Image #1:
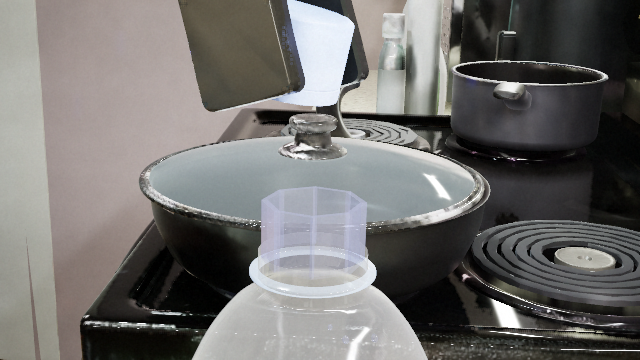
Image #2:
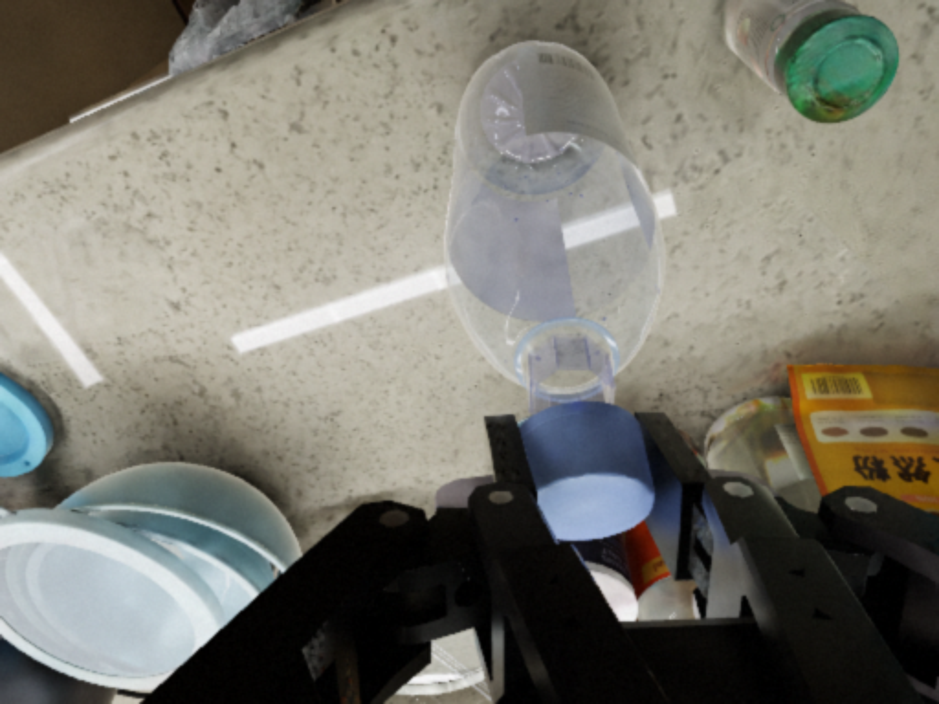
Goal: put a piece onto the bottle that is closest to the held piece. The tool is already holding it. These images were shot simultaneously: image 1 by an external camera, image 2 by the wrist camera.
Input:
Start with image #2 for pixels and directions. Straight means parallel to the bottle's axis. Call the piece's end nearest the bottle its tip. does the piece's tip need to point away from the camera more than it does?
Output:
yes
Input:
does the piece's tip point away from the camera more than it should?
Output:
no
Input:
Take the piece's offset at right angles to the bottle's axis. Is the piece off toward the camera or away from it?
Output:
toward
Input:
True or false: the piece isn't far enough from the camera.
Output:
True
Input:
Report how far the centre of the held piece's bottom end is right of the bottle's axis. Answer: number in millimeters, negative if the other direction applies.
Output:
0
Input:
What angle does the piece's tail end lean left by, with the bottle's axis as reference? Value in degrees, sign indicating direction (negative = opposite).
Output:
-1
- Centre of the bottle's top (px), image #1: (314, 201)
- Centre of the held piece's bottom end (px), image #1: (273, 85)
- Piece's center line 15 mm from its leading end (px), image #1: (288, 21)
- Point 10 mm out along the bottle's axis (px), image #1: (314, 160)
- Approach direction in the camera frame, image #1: [-0.02, 0.96, 0.28]
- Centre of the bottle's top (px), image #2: (571, 399)
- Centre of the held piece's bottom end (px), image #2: (576, 439)
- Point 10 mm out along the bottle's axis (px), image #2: (574, 424)
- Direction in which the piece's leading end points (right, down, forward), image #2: [-0.03, -0.74, 0.67]
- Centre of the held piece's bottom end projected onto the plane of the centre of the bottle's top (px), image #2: (567, 370)
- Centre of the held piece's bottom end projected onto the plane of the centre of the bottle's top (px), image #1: (272, 197)
